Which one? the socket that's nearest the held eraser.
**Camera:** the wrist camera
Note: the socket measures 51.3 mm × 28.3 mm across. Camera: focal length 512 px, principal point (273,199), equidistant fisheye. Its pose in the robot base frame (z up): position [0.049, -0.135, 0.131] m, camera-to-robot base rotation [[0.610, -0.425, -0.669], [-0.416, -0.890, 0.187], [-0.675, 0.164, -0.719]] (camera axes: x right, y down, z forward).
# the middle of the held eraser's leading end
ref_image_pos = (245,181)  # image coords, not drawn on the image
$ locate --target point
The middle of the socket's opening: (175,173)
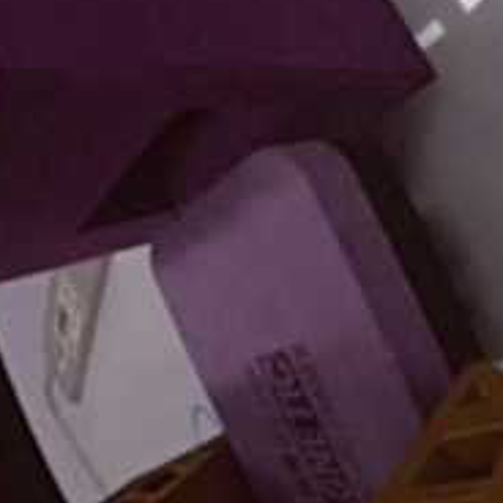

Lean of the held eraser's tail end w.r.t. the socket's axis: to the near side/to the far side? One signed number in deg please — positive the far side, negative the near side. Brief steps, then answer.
If it were straight, the held eraser would be seen about 76° from end-on
It's seen about 76° from end-on
Its tail end leans 76 - 76 = 0°
Final answer: 0

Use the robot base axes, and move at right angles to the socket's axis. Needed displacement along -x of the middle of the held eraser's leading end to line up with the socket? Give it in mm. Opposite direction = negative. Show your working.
Move right ≈ -12.5 mm, along [0.66, 0.00, -0.75]
Move to the far side ≈ -0.9 mm, along [-0.75, 0.00, -0.66]
x: -12.5 × 0.66 + -0.9 × -0.75 = -7.6 mm
Final answer: 7.6

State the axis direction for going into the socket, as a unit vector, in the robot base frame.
[0.00, 1.00, 0.00]

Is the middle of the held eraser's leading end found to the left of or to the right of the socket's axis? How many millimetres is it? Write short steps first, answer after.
Leading end at (245,181), socket at (175,173)
Gap along the axis ≈ 7.4 mm
Pushed straight in, it lands at (230,150)
Its miss has a component of 60.6 px right
Scale that way ≈ 4.87 px/mm
Offset = 60.6 / 4.87 = 12.4 mm
Final answer: 12.4 mm right

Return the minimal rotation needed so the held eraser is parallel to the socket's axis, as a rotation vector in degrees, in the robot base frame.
[0, 0, 0]

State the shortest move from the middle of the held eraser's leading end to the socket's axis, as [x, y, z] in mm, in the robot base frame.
[-7.6, 0.0, 9.9]

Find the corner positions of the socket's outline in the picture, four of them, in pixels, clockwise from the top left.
(179,108), (299,101), (173,211), (75,233)

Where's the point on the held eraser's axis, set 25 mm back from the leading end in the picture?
(298,294)

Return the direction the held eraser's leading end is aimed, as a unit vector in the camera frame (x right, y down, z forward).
[-0.42, -0.89, 0.18]

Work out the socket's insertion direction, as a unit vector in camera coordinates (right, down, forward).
[-0.42, -0.89, 0.19]

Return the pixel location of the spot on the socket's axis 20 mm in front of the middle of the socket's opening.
(213,263)

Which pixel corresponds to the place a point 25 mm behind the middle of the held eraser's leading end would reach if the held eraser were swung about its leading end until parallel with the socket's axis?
(297,294)
